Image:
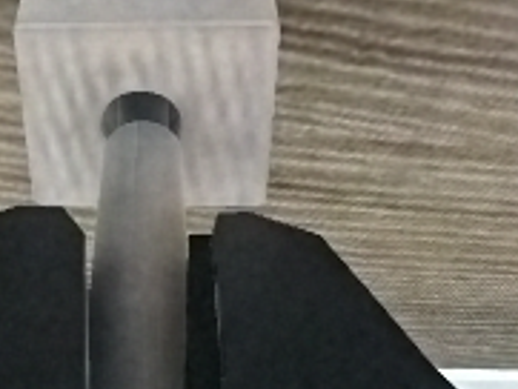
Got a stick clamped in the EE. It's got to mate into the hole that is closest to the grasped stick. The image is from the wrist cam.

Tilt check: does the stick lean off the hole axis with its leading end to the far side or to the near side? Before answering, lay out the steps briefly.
Leading end at (142, 153)
30 mm back along its center line: (138, 324)
If it were straight, that would be at (132, 363)
The difference has a component of 34.6 px to the near side
At about 6.36 px/mm, that's 34.6 / 6.36 = 5.4 mm
Its rear end leans asin(5.4 / 30) = 10° that way, so its leading end points to the far side
Final answer: far side
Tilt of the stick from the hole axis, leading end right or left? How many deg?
left, 1 degree
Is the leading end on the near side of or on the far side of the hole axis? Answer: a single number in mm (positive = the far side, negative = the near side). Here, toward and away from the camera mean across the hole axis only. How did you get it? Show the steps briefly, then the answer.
Leading end at (142, 153), hole at (141, 125)
Gap along the axis ≈ 5.4 mm
Pushed straight in, it lands at (144, 123)
Its miss has a component of 1.4 px to the near side
Scale that way ≈ 6.29 px/mm
Offset = 1.4 / 6.29 = 0.2 mm
Final answer: -0.2
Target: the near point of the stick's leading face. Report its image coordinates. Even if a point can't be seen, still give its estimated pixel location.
(144, 119)
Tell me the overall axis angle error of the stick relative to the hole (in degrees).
10 degrees
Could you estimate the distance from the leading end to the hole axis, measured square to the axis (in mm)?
0.4 mm
